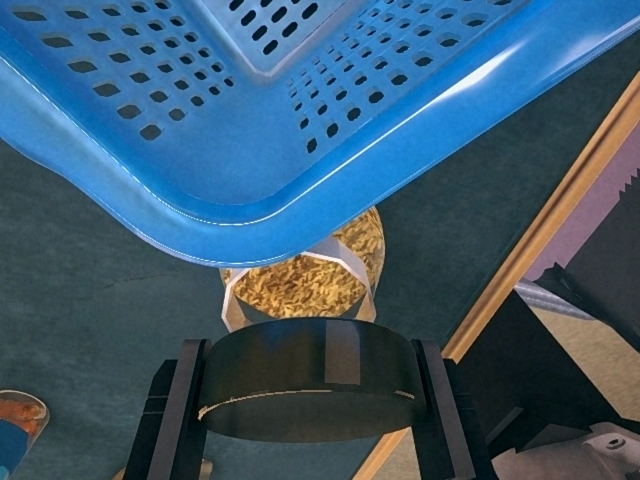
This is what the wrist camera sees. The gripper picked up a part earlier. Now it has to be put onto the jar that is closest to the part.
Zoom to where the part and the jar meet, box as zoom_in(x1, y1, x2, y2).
zoom_in(170, 120, 480, 430)
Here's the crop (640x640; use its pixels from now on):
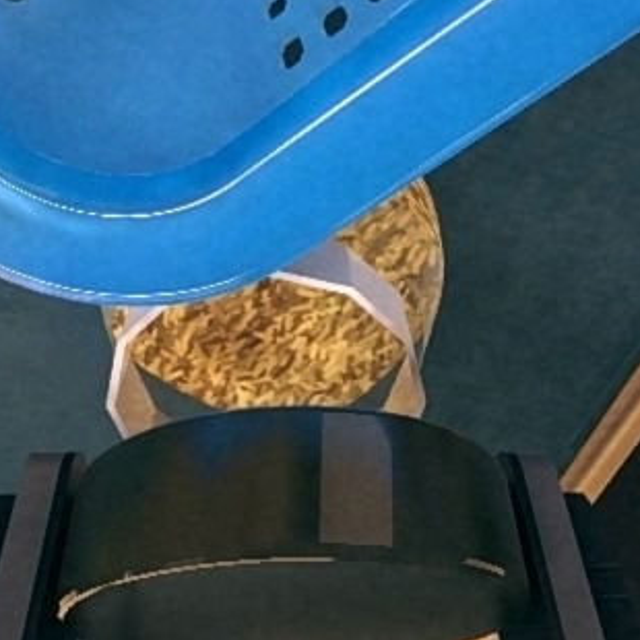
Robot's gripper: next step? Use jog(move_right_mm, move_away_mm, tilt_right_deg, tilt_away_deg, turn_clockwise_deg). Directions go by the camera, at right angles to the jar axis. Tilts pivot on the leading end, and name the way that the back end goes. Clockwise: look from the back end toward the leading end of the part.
jog(-4.6, 0.5, -1, -20, 0)
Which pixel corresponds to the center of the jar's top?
(267, 404)
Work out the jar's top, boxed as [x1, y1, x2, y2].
[108, 271, 424, 511]
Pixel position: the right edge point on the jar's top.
(424, 406)
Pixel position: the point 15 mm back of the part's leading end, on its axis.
(294, 605)
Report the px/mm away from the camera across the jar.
4.2
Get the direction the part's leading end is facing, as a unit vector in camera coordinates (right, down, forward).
[-0.03, -0.77, 0.64]
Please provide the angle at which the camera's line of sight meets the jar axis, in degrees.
42°
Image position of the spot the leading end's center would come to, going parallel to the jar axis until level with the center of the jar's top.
(292, 402)
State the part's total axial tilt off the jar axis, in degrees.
21°
